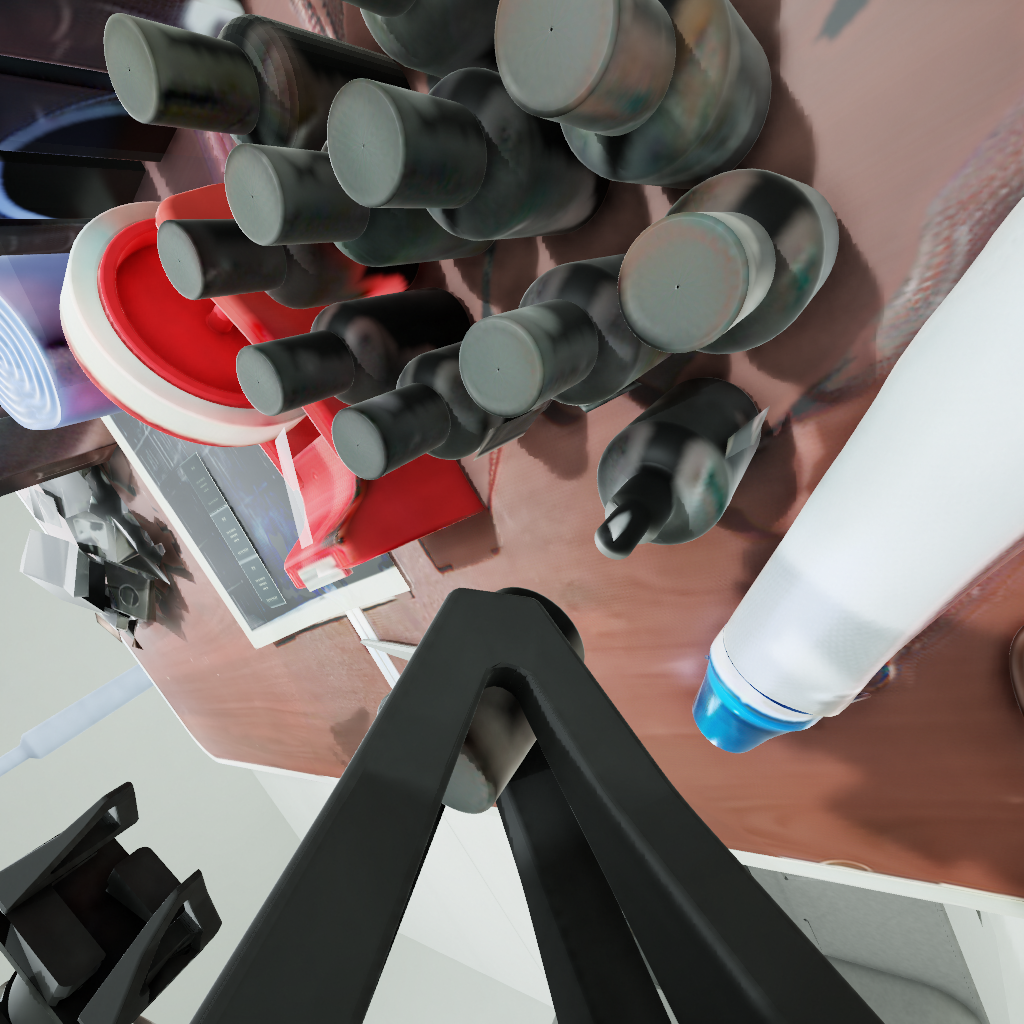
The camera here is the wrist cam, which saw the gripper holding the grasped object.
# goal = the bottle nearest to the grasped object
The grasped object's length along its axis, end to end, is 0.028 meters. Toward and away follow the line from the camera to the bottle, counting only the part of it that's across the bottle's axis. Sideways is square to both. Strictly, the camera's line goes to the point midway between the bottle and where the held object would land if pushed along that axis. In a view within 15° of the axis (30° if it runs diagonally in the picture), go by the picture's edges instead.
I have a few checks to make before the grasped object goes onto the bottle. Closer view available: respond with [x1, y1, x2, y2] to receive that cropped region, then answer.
[400, 430, 690, 720]
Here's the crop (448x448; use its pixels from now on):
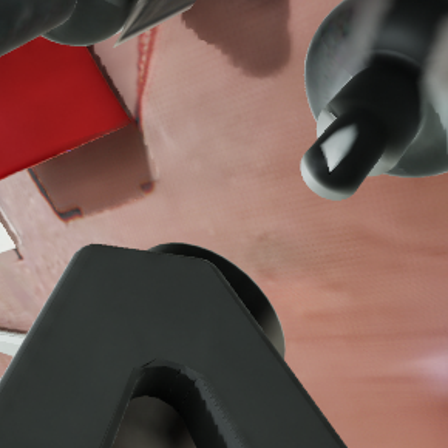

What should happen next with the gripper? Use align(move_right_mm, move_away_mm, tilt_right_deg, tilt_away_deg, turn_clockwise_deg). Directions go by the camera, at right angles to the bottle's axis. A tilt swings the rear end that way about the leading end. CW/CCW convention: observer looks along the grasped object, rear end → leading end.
align(0.7, -2.3, 1, 0, 0)

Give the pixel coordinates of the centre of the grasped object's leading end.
(205, 317)

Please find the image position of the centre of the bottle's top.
(329, 173)

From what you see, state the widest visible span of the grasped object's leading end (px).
184

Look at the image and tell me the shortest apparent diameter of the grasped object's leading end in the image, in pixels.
117

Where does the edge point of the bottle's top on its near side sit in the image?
(345, 152)

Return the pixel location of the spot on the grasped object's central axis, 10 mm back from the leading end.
(158, 373)

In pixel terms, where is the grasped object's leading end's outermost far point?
(171, 360)

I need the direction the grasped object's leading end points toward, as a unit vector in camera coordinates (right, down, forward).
[0.53, -0.42, 0.74]

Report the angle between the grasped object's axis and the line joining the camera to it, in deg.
50

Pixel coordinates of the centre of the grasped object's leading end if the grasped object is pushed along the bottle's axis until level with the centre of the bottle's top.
(317, 179)

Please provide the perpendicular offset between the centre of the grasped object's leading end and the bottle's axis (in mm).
2.4

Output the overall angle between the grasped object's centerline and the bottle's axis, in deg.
1
